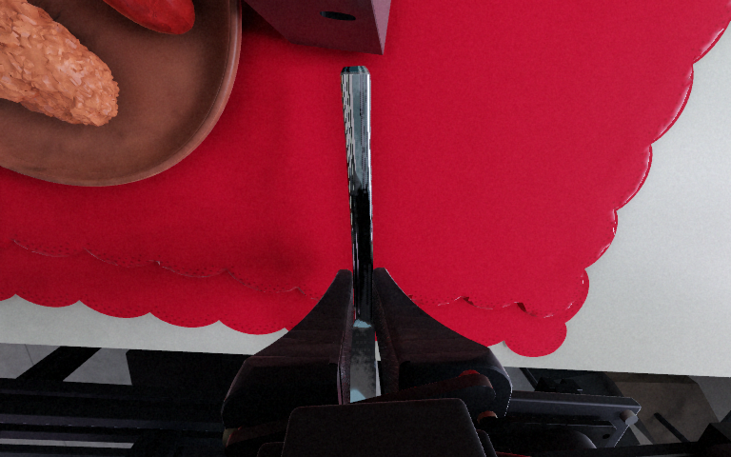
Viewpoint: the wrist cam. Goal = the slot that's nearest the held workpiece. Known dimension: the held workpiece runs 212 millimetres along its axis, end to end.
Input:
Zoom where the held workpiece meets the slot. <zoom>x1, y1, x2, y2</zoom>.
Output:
<zoom>240, 0, 430, 190</zoom>
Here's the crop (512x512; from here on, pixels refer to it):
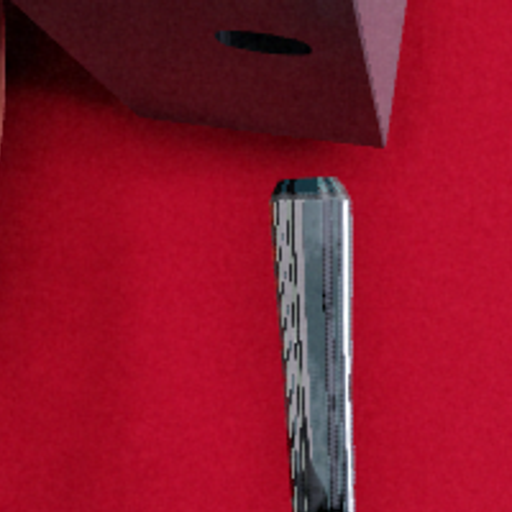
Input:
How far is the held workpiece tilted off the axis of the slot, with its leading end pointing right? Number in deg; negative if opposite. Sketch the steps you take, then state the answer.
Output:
Leading end at [309, 179]
30 mm back along its center line: [316, 424]
If it were straight, that would be at [281, 423]
The difference has a component of 35.8 px right
At about 7.09 px/mm, that's 35.8 / 7.09 = 5.0 mm
Its rear end leans asin(5.0 / 30) = 10° that way, so its leading end points left
So: -10
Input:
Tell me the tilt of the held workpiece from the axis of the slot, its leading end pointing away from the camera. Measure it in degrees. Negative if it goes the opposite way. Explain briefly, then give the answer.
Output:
If it were straight, the held workpiece would be seen about 78° from end-on
It's seen about 81° from end-on
Its rear end leans 81 - 78 = 3° farther from the camera, so its leading end points closer to the camera
So: -3
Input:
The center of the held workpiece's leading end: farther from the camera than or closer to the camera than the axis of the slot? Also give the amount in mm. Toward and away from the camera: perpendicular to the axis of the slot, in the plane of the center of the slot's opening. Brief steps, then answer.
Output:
Leading end at [309, 179], slot at [263, 43]
Gap along the axis ≈ 12.5 mm
Pushed straight in, it lands at [322, 61]
Its miss has a component of 4.8 px farther from the camera
Scale that way ≈ 3.51 px/mm
Offset = 4.8 / 3.51 = 1.4 mm
So: 1.4 mm farther
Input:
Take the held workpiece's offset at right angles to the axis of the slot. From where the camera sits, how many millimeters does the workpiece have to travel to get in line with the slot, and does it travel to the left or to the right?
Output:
7.1 mm, to the left
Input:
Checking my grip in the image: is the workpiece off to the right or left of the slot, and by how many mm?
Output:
Right, 7.1 mm
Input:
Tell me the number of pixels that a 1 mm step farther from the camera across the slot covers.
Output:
3.6
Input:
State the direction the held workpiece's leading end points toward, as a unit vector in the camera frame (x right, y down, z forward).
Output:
[-0.02, -0.92, -0.39]
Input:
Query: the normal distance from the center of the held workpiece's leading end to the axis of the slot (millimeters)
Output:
7.3
